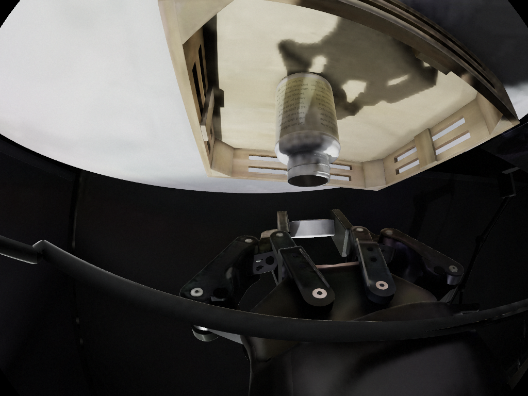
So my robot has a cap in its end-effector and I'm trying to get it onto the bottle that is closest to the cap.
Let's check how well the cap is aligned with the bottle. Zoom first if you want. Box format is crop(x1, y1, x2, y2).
crop(250, 150, 350, 250)
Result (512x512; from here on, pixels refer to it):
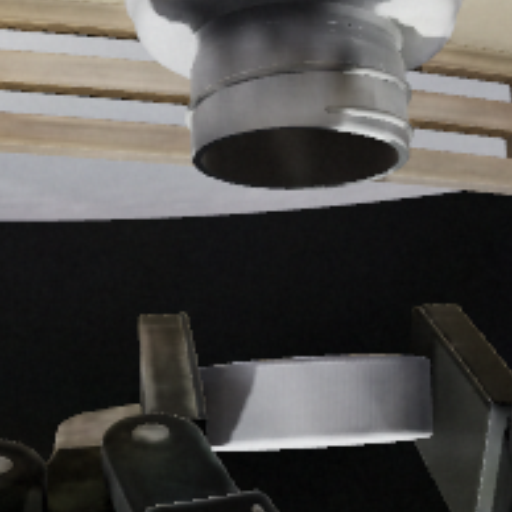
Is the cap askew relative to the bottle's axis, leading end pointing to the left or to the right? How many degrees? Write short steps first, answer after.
Leading end at (302, 370)
10 mm back along its center line: (306, 435)
If it were straight, that would be at (302, 435)
The difference has a component of 3.4 px to the right
At about 6.52 px/mm, that's 3.4 / 6.52 = 0.5 mm
Its rear end leans asin(0.5 / 10) = 3° that way, so its leading end points to the left
Final answer: 3 degrees left
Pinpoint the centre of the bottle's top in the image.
(300, 160)
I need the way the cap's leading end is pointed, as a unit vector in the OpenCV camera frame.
[-0.03, -0.98, 0.21]
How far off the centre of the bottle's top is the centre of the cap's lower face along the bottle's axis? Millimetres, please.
32.8 mm
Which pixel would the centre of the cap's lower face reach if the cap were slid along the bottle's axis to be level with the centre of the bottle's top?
(300, 164)
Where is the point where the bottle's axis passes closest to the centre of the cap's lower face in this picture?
(303, 368)
